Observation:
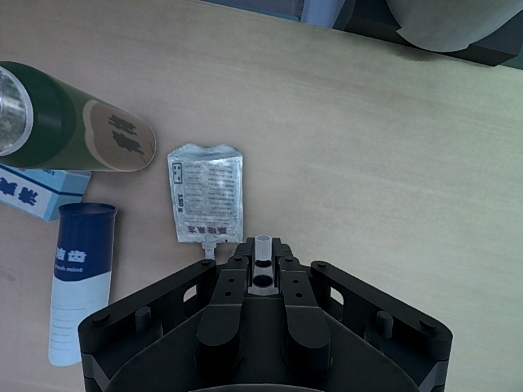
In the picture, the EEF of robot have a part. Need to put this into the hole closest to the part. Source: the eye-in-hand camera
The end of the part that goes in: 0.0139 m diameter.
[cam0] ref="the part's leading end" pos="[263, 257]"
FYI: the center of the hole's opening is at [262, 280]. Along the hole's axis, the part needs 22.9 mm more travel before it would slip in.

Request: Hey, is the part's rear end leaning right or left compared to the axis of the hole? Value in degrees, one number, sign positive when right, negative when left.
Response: 0
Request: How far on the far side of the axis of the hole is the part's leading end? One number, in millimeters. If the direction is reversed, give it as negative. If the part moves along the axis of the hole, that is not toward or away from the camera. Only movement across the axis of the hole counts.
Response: -4
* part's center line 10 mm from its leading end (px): [263, 246]
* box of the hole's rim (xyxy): [252, 275, 272, 286]
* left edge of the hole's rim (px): [252, 280]
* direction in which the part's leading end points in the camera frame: [-0.01, 0.99, 0.12]
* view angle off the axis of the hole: 58°
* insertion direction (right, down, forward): [-0.01, 0.99, 0.12]
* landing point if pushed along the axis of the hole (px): [262, 283]
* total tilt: 0°
